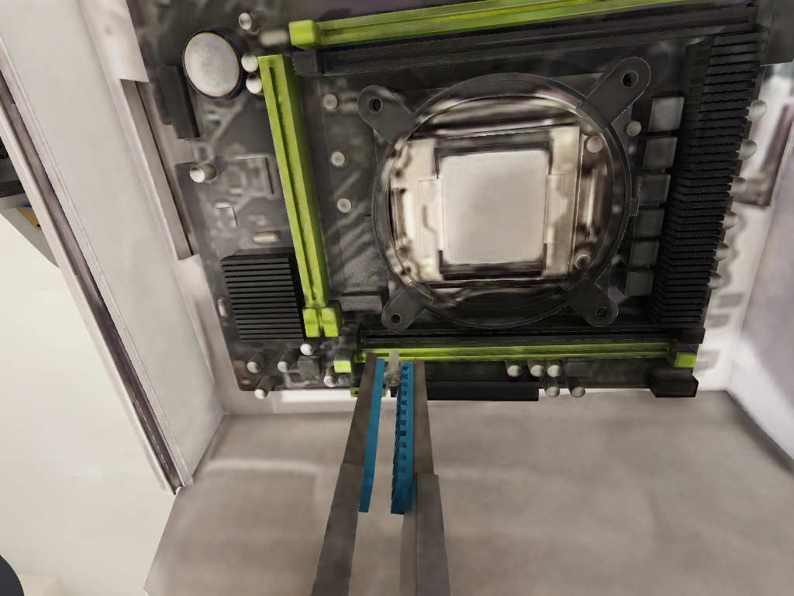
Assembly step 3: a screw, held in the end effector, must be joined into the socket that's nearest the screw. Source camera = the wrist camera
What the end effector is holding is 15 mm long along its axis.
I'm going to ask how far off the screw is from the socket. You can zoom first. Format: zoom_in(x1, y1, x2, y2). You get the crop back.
zoom_in(320, 280, 420, 380)
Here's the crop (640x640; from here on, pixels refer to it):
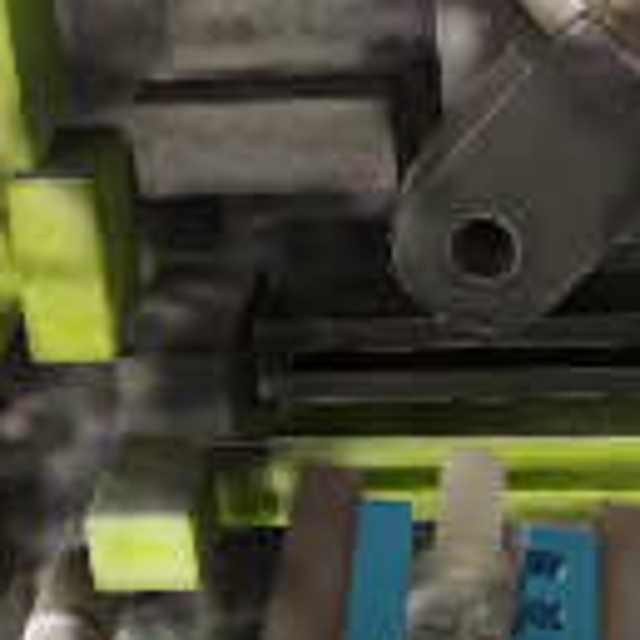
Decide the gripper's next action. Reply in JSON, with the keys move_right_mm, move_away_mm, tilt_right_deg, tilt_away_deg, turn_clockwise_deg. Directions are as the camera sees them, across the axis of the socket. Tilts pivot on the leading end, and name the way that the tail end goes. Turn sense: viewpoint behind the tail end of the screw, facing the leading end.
{"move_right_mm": -2.4, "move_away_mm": -9.4, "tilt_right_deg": -5, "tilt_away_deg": -5, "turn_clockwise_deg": 0}
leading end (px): [472, 467]
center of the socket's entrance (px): [483, 248]
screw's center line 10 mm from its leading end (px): [465, 574]
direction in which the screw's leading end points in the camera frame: [0.04, -0.51, 0.86]
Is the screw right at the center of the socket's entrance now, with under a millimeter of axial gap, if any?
no
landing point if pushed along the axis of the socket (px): [491, 382]
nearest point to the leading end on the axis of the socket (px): [464, 327]
